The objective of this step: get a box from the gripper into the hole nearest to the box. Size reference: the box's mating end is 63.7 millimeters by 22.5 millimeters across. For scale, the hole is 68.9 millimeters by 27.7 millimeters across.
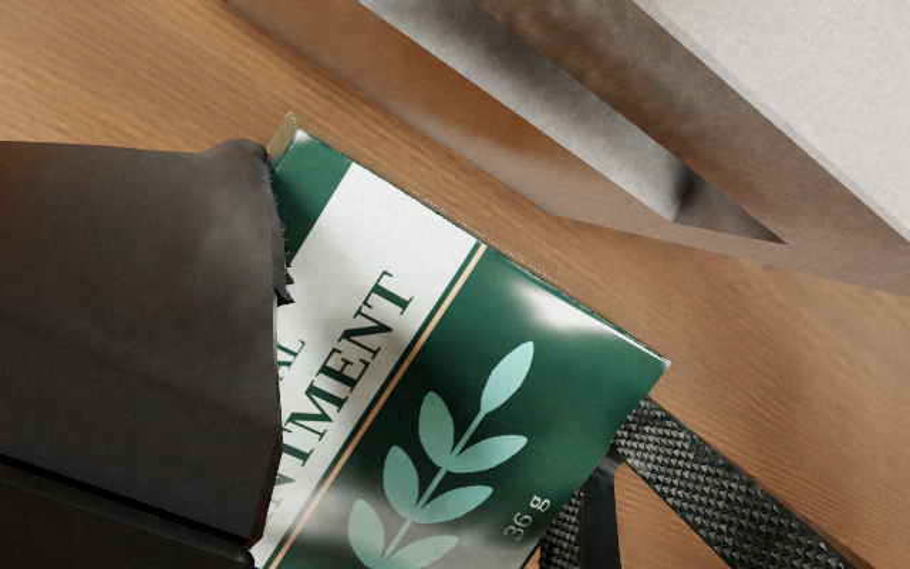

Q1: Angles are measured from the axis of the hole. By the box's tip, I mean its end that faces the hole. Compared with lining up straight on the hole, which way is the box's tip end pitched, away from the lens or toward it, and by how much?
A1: Toward the lens, 6.7°

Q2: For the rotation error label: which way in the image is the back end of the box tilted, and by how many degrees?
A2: Left, 3.9°

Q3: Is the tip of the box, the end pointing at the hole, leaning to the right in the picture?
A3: Yes

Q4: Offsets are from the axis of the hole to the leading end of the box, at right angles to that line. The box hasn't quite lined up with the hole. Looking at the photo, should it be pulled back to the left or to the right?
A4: It should be pulled back to the right.
